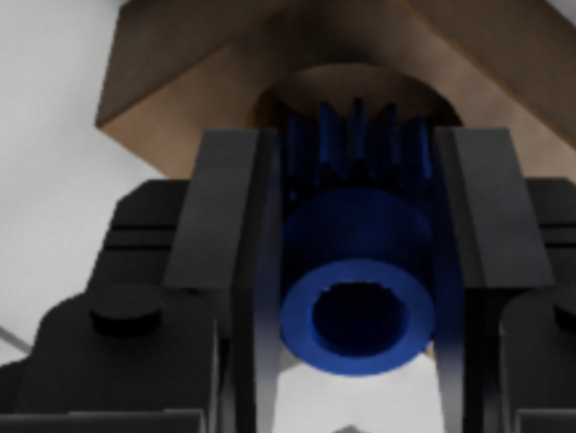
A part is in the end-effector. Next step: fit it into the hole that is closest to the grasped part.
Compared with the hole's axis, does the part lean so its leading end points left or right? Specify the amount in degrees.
Left, 4°
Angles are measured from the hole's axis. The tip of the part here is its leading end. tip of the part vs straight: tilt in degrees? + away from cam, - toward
+13°
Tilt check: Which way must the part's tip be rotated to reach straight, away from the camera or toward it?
The tip must be rotated 13° toward the camera.
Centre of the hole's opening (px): (354, 141)
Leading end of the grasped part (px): (353, 187)
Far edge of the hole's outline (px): (349, 212)
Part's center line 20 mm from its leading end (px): (357, 315)
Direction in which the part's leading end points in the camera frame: [-0.01, -0.56, 0.83]
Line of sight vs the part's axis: 37°
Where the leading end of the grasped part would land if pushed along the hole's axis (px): (356, 144)
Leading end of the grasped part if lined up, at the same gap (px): (351, 183)
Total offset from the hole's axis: 0.6 mm
